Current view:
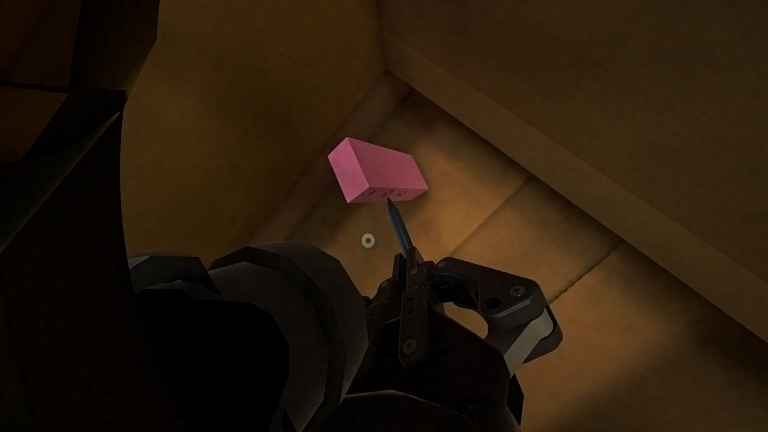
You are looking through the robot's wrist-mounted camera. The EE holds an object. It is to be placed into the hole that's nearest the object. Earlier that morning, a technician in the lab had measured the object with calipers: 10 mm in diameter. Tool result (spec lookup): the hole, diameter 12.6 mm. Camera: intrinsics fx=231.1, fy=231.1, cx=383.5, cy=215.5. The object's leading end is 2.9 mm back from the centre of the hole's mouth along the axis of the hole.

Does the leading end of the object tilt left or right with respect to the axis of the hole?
right

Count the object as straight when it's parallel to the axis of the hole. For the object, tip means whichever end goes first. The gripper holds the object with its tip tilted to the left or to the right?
The tip is tilted to the right.

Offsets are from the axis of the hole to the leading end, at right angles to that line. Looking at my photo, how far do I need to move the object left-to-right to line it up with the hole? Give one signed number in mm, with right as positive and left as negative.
+1.6 mm

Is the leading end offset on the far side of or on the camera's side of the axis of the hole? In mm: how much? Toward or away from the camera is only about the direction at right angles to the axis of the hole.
Unclear from this view: probably between 0.0 mm and 14.0 mm to the far side. A closer look or another angle would help.

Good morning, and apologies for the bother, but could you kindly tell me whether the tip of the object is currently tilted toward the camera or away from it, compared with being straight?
Away

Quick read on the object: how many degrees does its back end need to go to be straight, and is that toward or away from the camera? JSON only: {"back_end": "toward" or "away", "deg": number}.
{"back_end": "away", "deg": 13}

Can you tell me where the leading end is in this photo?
(388,197)

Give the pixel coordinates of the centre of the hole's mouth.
(387,193)

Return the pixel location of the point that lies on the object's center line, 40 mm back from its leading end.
(403,235)

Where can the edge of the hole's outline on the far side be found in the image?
(388,195)

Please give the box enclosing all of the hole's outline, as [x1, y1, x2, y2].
[381, 190, 394, 196]

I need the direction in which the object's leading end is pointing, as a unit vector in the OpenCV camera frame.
[-0.32, -0.85, 0.41]

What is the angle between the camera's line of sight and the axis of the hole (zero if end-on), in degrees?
74 degrees

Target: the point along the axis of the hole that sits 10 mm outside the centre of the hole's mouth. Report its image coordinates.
(392,202)

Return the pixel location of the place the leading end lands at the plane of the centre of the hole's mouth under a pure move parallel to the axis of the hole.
(386,195)
